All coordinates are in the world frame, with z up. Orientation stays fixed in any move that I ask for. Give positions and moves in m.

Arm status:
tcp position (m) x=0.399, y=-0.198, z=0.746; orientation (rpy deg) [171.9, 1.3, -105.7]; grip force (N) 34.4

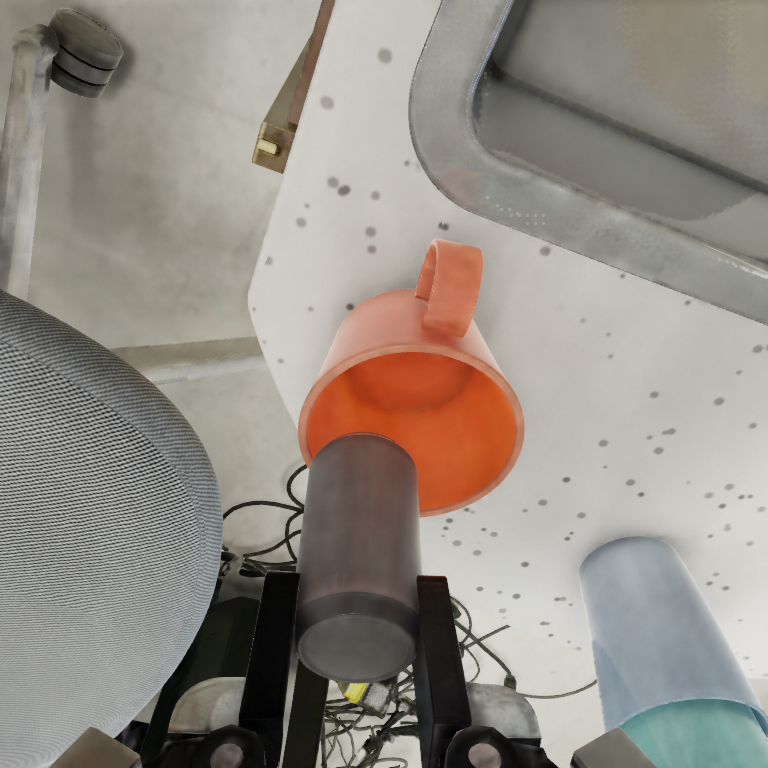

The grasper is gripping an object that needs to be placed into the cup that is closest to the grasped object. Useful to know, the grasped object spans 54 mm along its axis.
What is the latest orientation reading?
[171.9, 1.3, -105.7]
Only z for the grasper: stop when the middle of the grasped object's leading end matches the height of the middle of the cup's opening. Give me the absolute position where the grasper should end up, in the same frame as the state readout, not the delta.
x=0.399, y=-0.198, z=0.744
